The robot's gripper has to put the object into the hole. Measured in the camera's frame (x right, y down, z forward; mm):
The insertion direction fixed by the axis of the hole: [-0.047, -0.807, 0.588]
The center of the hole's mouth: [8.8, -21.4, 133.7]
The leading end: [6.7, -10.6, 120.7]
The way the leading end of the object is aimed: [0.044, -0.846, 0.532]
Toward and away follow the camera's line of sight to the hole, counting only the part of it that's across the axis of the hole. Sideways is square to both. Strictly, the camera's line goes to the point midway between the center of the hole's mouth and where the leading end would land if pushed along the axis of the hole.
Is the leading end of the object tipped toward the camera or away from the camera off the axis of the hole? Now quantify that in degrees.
Toward, 3°
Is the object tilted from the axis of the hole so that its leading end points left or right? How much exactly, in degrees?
Right, 6°
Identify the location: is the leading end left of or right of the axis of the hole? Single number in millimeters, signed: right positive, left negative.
-2.3
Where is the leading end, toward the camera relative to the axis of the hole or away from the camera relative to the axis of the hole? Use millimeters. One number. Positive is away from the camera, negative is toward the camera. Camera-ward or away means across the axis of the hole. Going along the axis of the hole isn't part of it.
-4.5
